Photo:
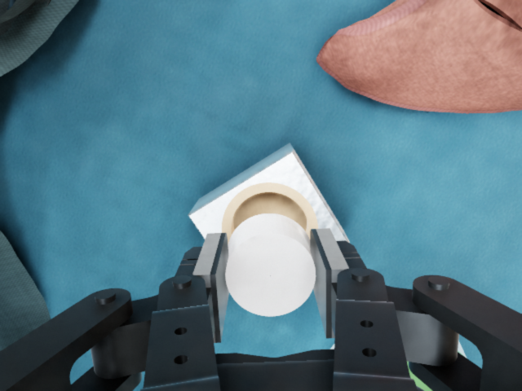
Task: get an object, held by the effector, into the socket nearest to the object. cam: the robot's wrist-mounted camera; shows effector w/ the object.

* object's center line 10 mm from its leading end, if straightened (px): (269, 265)

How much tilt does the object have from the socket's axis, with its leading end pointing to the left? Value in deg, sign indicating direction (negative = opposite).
0.9
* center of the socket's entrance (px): (269, 230)
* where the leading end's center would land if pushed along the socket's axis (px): (270, 234)
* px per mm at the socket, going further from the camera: 2.2
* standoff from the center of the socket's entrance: 24 mm
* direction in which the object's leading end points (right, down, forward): [0.01, -0.24, 0.97]
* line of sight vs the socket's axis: 18.2°
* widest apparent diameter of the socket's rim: 78 px
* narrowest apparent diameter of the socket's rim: 74 px

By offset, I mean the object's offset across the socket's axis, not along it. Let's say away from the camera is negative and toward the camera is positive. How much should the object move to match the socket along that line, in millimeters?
+2 mm
